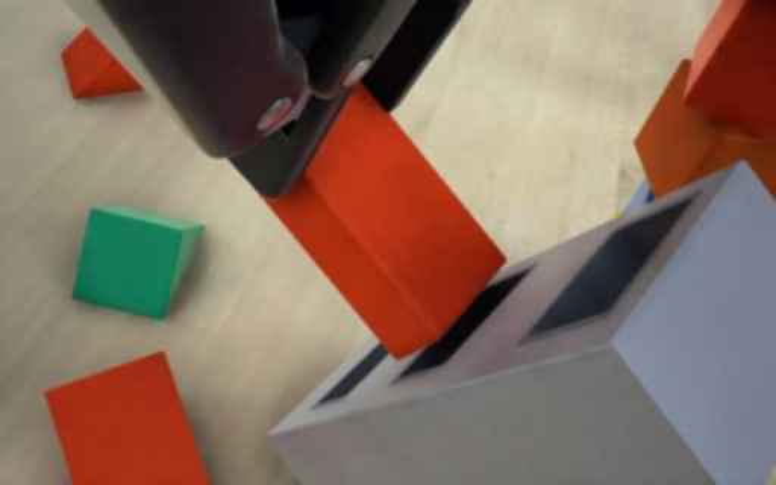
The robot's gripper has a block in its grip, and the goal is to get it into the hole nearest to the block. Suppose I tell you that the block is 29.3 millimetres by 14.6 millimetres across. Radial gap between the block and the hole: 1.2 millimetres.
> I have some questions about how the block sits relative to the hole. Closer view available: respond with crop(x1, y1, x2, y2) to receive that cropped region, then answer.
crop(210, 70, 620, 480)
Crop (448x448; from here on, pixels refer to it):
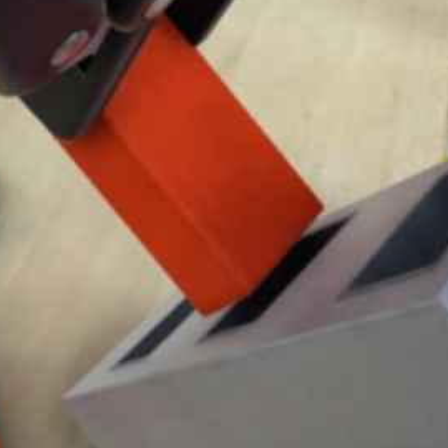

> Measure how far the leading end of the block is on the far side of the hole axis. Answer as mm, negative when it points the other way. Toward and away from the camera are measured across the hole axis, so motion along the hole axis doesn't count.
0.0

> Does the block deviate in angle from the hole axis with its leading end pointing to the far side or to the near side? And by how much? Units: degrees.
near side, 1°

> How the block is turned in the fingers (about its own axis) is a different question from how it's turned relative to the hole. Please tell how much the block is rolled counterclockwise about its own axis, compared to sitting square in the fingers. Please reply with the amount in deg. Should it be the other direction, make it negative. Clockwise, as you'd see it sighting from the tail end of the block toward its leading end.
9

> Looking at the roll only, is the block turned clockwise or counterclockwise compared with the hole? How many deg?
counterclockwise, 8°

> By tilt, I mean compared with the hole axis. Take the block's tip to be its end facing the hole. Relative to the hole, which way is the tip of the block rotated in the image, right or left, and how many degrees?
Right, 2 degrees
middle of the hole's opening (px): [279, 275]
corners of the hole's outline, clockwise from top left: [298, 240], [352, 216], [255, 320], [203, 337]
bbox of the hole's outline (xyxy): [203, 216, 352, 337]
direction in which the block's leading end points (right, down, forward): [0.63, 0.77, 0.04]
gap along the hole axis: 3.4 mm
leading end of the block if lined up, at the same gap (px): [267, 261]
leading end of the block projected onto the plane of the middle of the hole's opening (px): [278, 276]
